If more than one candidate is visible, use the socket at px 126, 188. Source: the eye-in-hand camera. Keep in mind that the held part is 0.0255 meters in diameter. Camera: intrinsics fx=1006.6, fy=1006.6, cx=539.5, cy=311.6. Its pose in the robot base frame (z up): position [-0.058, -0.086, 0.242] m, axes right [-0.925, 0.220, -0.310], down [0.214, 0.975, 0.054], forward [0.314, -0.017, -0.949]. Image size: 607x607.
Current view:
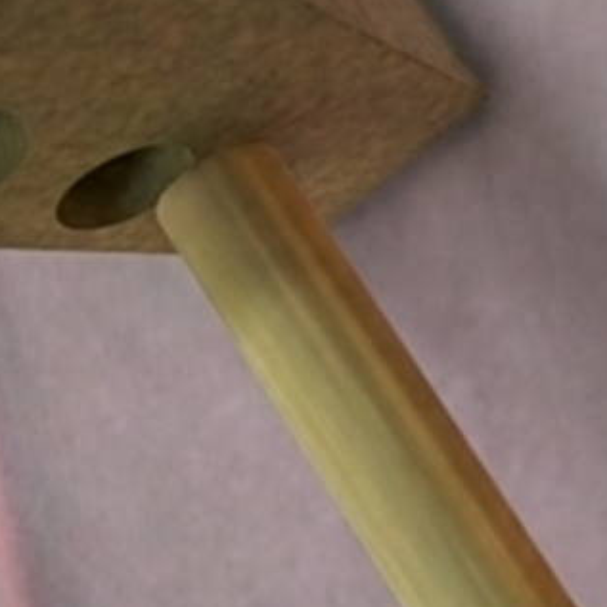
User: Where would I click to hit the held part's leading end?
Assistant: (216, 182)

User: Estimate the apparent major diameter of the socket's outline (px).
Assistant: 150 px

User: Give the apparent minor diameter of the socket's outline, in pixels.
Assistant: 63 px

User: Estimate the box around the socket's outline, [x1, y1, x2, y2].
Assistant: [56, 144, 193, 230]

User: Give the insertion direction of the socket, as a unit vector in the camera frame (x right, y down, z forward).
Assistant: [-0.55, -0.82, 0.13]

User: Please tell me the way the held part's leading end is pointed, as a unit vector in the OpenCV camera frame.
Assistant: [-0.56, -0.82, 0.12]

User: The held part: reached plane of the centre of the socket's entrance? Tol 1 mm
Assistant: no

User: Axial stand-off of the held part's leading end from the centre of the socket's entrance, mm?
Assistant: 6.8 mm

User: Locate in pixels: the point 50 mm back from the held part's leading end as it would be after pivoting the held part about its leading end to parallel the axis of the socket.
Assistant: (355, 403)

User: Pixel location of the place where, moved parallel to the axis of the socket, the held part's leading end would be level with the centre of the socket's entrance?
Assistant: (198, 153)

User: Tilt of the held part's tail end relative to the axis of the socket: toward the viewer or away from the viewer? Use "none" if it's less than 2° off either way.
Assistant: none

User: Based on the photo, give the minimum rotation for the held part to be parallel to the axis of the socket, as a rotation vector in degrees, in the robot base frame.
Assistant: [1, 0, 0]

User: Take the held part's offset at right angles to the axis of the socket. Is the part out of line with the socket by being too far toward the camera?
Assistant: No

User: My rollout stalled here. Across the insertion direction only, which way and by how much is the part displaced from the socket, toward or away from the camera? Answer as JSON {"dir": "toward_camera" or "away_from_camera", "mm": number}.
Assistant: {"dir": "away_from_camera", "mm": 1.2}

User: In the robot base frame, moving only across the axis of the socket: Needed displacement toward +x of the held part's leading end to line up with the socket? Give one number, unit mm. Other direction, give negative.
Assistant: +10.9

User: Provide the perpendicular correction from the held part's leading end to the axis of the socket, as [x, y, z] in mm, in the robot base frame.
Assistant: [10.9, 4.4, 8.3]
